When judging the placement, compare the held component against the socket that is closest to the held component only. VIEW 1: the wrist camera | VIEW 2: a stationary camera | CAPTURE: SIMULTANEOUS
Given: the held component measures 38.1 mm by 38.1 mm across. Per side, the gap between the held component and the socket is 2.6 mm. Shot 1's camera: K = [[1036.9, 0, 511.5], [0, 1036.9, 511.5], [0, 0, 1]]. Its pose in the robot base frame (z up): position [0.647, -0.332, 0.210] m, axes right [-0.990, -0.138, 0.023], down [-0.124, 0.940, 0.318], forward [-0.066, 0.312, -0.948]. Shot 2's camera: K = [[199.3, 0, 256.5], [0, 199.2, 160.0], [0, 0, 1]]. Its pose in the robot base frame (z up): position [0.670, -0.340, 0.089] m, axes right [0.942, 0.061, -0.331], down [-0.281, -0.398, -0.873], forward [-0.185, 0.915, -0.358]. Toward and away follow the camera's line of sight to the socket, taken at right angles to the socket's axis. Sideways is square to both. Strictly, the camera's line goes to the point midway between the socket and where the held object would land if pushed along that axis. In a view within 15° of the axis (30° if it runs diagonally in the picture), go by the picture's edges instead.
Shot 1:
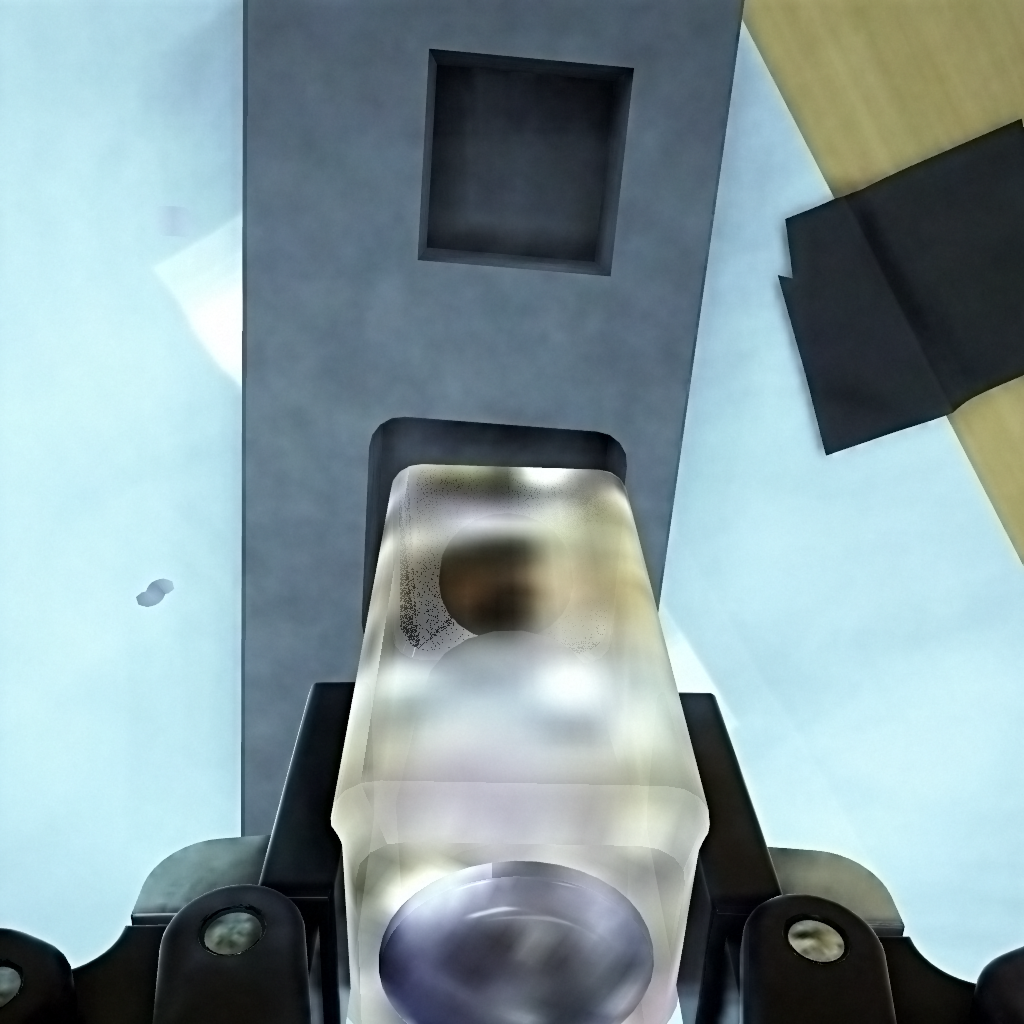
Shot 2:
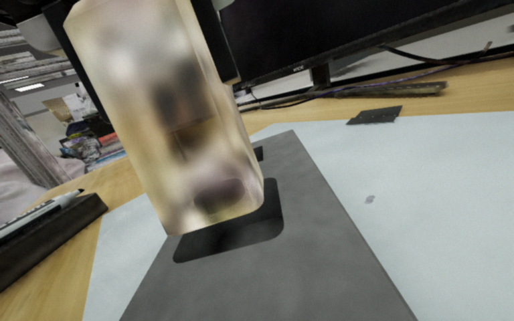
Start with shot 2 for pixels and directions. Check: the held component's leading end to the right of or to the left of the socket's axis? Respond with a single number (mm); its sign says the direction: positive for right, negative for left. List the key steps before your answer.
Leading end at (223, 202), socket at (232, 212)
Gap along the axis ≈ 4.8 mm
Pushed straight in, it lands at (227, 211)
Its miss has a component of 4.0 px left
Scale that way ≈ 2.32 px/mm
Offset = 4.0 / 2.32 = 1.7 mm
=> -1.7
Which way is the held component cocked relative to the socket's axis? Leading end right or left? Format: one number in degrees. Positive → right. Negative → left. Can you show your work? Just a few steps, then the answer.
Leading end at (223, 202)
50 mm back along its center line: (175, 89)
If it were straight, that would be at (166, 88)
The difference has a component of 7.7 px right
At about 2.8 px/mm, that's 7.7 / 2.8 = 2.8 mm
Its rear end leans asin(2.8 / 50) = 3° that way, so its leading end points left
=> -3
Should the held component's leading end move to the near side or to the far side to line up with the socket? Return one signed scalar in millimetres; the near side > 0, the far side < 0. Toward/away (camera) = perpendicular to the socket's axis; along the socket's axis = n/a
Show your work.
Shot 2: leading end at (223, 202), socket at (232, 212)
Shot 1: leading end at (505, 566), socket at (491, 546)
Let g be the gap along the axis, d the offset away from shot 2's camera, and s the offset to the right in shot 2
s ≈ -1.7 mm
In shot 2 it looks 5.4 mm out along the axis: 0.85 g + 0.52 d + 0.01 s = 5.4
In shot 1 it looks 3.4 mm out along the axis: 0.35 g + 0.89 d + 0.28 s = 3.4
Solving: g = 4.9 mm, d = 2.4 mm
=> +2.4
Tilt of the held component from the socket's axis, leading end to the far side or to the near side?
Near side
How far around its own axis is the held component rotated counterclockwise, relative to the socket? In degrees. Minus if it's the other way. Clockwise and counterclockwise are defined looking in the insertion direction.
+3
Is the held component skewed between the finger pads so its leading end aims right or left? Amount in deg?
1° right
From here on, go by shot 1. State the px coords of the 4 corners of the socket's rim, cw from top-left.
(370, 414), (630, 434), (601, 667), (360, 651)
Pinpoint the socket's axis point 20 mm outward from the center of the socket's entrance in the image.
(491, 591)
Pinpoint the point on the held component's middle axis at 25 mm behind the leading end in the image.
(508, 654)
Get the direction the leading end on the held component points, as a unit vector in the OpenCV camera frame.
[-0.02, -0.47, 0.88]
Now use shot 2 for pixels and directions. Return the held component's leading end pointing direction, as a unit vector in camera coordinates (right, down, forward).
[0.33, 0.92, 0.20]
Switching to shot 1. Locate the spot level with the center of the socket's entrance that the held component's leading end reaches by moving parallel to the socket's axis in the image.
(505, 556)
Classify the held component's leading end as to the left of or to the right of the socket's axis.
Right
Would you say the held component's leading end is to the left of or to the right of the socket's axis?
Right
